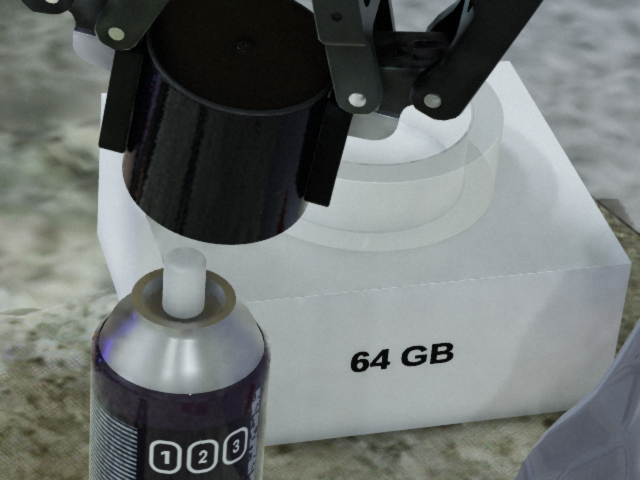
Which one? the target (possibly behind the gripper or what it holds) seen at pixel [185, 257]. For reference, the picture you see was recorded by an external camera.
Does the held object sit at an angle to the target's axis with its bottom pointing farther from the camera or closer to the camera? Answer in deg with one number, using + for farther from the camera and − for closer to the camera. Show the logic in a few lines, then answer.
Bottom at (217,176)
30 mm back along its center line: (233,95)
If it were straight, that would be at (222,83)
The difference has a component of 9.8 px closer to the camera
At about 2.03 px/mm, that's 9.8 / 2.03 = 4.8 mm
Its tail end leans asin(4.8 / 30) = 9° that way, so its bottom points farther from the camera
Answer: 9
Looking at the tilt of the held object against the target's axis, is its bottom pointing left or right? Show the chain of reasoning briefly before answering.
Bottom at (217,176)
30 mm back along its center line: (233,95)
If it were straight, that would be at (222,83)
The difference has a component of 11.6 px right
At about 3.78 px/mm, that's 11.6 / 3.78 = 3.1 mm
Its tail end leans asin(3.1 / 30) = 6° that way, so its bottom points left
Answer: left
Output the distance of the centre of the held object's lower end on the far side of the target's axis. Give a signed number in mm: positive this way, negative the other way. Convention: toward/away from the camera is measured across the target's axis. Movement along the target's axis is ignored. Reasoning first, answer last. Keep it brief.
Bottom at (217,176), target at (185,257)
Gap along the axis ≈ 33.1 mm
Pushed straight on, it lands at (210,273)
Its miss has a component of 15.0 px closer to the camera
Scale that way ≈ 2.12 px/mm
Offset = 15.0 / 2.12 = 7.1 mm
Answer: -7.1
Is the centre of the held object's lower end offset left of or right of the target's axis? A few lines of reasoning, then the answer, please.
Bottom at (217,176), target at (185,257)
Gap along the axis ≈ 33.1 mm
Pushed straight on, it lands at (210,273)
Its miss has a component of 25.9 px right
Scale that way ≈ 3.56 px/mm
Offset = 25.9 / 3.56 = 7.3 mm
Answer: right
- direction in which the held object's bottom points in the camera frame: [-0.18, 0.69, 0.70]
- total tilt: 11°
